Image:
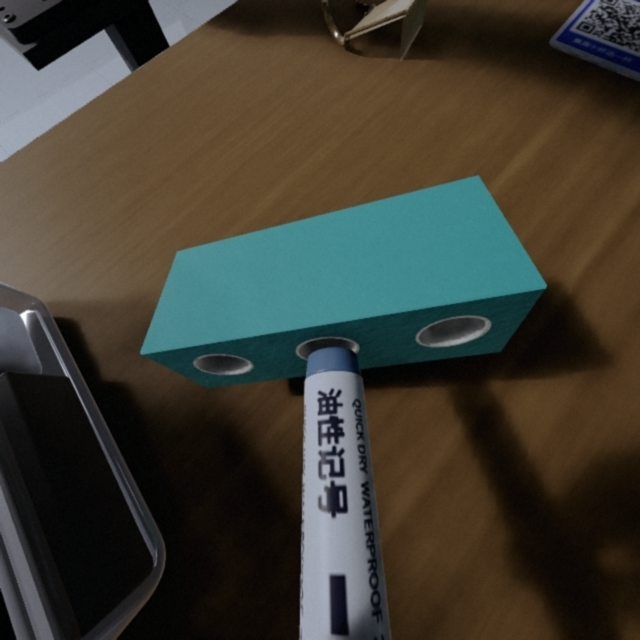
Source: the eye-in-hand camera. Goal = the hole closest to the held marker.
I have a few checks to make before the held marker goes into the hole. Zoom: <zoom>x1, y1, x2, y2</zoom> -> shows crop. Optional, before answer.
<zoom>170, 280, 500, 610</zoom>
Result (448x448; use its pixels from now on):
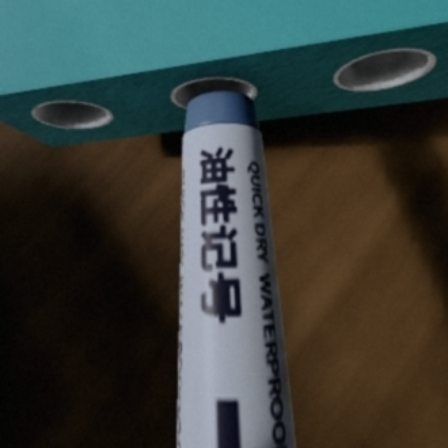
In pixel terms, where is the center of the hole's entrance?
[213, 96]
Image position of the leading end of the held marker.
[220, 103]
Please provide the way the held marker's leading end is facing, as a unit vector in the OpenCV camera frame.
[-0.02, -0.84, 0.54]
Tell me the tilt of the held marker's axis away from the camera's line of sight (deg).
65°
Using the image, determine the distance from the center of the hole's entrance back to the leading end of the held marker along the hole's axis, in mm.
3.7 mm
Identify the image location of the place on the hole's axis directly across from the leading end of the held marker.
[214, 110]
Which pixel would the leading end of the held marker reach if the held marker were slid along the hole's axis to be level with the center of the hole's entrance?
[219, 88]
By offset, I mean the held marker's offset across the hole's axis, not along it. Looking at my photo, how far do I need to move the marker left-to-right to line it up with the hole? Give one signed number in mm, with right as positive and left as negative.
-1.5 mm
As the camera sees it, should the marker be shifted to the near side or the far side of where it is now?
the far side
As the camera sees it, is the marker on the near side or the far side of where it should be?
the near side
